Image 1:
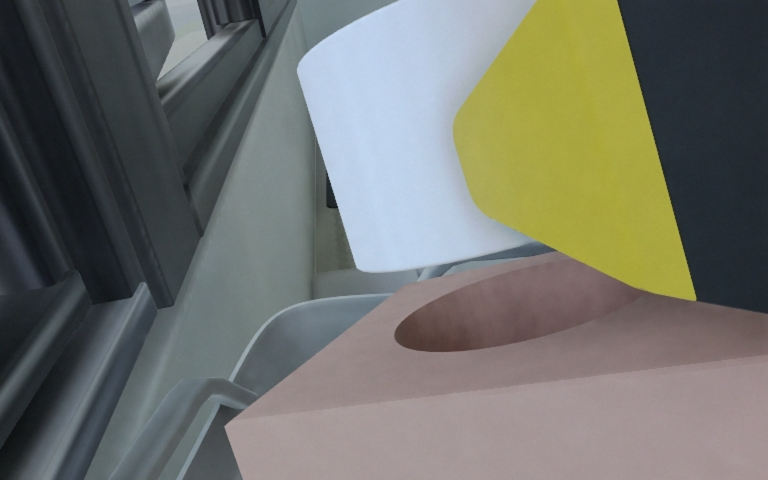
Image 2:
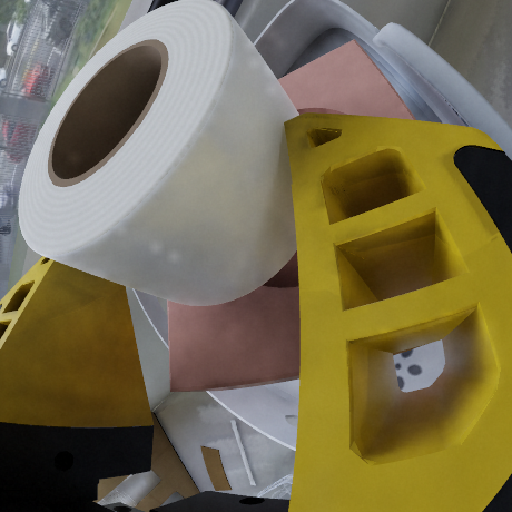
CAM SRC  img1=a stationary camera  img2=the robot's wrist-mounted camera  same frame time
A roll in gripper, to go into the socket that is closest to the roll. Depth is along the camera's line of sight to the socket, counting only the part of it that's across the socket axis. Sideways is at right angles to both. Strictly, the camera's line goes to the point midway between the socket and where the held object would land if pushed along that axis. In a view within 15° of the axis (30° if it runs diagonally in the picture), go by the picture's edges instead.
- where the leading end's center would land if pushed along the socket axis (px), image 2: [247, 221]
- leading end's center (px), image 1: [502, 224]
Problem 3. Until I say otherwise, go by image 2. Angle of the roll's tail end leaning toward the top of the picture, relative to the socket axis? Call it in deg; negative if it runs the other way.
0
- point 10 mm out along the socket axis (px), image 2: [277, 172]
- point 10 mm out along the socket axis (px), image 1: [509, 258]
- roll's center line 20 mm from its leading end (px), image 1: [477, 132]
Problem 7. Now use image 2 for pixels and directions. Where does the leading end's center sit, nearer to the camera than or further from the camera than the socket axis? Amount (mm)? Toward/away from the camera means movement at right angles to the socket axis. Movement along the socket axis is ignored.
3.0 mm further
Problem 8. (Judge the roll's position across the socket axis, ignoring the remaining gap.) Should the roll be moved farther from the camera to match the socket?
No
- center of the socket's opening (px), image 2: [290, 187]
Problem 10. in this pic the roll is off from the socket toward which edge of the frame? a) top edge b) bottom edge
b
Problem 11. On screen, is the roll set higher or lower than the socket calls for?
lower
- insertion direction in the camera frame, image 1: [0.30, 0.95, 0.10]
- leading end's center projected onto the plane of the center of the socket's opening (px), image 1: [529, 317]
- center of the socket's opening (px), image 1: [520, 297]
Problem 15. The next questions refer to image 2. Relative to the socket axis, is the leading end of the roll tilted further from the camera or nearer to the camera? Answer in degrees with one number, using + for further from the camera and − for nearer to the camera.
1
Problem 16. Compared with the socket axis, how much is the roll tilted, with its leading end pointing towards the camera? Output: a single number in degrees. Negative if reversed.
-1
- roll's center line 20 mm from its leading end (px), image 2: [167, 158]
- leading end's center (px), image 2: [212, 193]
